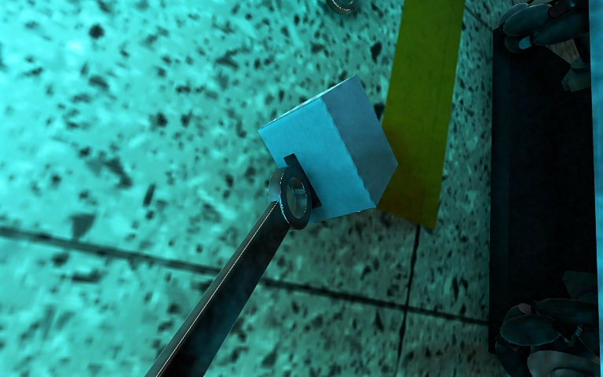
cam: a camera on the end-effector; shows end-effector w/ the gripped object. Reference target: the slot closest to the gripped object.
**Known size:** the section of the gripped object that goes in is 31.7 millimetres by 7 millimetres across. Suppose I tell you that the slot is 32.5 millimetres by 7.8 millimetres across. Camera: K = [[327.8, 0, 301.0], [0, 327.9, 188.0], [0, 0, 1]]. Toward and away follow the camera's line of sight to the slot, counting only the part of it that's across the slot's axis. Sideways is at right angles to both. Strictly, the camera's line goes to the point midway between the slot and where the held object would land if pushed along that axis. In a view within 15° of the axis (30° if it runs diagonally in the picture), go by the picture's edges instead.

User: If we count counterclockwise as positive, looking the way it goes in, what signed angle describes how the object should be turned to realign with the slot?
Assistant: 11°

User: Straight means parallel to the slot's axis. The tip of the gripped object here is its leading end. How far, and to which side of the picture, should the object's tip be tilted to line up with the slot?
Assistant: 7° to the right

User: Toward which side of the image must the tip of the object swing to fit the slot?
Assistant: Right

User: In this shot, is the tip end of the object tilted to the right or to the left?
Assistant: It's tilted to the left.
